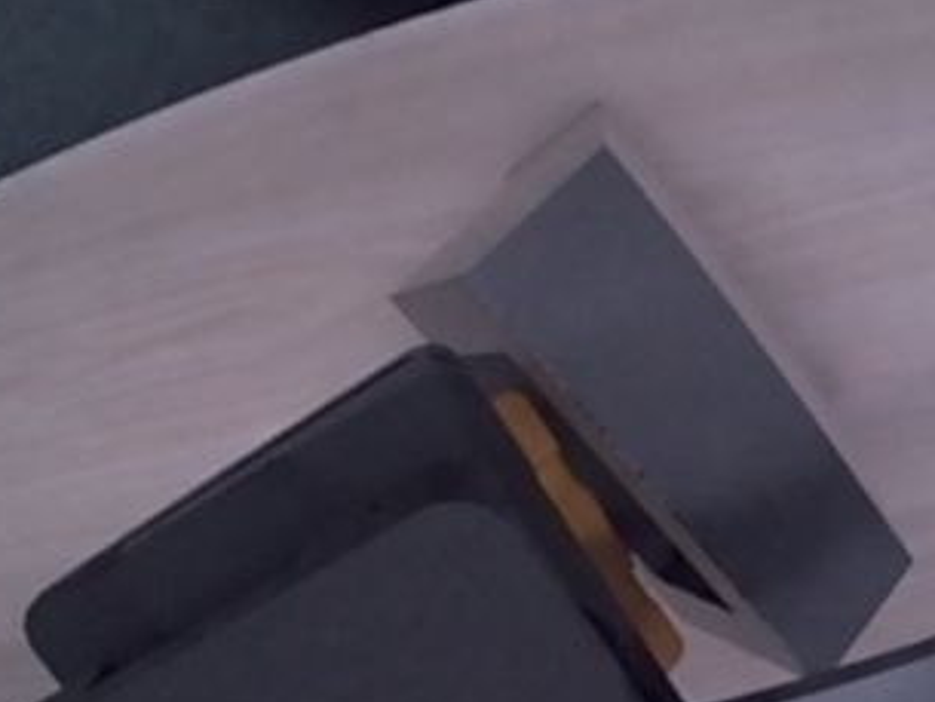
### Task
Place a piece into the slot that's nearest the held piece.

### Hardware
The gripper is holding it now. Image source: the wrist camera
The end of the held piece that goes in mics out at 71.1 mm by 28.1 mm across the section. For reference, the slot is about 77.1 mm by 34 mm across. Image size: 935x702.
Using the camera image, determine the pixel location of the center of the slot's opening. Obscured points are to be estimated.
x=595, y=485
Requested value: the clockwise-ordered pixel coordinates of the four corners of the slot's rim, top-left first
x=452, y=353, x=507, y=351, x=738, y=616, x=659, y=583
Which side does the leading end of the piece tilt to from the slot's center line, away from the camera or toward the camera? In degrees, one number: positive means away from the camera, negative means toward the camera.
16
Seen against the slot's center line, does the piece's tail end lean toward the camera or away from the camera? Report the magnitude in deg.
Toward, 16°
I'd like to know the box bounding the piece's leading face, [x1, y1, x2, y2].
[456, 383, 693, 647]
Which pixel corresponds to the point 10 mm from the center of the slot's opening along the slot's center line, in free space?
x=563, y=519
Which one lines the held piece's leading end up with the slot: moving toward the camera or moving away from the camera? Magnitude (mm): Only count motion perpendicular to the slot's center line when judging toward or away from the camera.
Unclear from this view: somewhere between 5.0 mm toward and 7.0 mm away. A closer look or another angle would help.
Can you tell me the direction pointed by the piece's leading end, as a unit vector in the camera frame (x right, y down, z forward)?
[0.68, -0.55, 0.48]
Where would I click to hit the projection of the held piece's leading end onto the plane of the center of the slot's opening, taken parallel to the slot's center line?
x=602, y=495
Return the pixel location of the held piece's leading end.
x=575, y=524
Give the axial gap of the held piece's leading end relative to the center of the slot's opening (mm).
8.8 mm
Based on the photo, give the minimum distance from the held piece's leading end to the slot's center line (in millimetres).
3.7 mm
